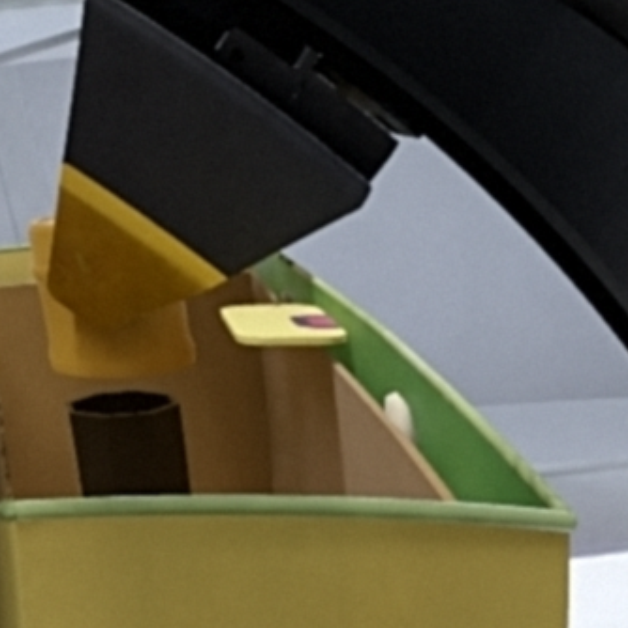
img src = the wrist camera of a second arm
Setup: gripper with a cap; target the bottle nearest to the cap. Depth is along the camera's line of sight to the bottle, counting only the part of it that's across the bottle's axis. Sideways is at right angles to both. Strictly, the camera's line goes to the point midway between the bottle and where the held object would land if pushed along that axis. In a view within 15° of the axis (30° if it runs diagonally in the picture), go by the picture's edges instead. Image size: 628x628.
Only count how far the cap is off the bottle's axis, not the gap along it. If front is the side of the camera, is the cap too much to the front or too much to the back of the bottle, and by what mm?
Too much to the front, 3 mm.
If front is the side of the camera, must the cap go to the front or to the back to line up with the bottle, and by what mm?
To the back, 3 mm.
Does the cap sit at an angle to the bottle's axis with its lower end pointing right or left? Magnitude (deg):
Left, 1°
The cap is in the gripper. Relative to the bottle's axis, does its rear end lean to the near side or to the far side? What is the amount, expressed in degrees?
Near side, 1°
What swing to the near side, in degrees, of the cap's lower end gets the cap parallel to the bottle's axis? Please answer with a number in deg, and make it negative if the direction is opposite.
1
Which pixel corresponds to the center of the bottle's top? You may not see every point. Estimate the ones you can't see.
(121, 402)
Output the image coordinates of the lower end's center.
(123, 361)
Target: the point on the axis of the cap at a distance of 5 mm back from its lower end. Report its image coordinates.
(120, 340)
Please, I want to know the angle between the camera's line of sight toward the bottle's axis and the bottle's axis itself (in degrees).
77°
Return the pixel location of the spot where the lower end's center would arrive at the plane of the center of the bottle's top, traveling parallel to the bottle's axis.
(130, 404)
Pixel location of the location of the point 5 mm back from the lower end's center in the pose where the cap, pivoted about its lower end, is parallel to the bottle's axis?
(119, 340)
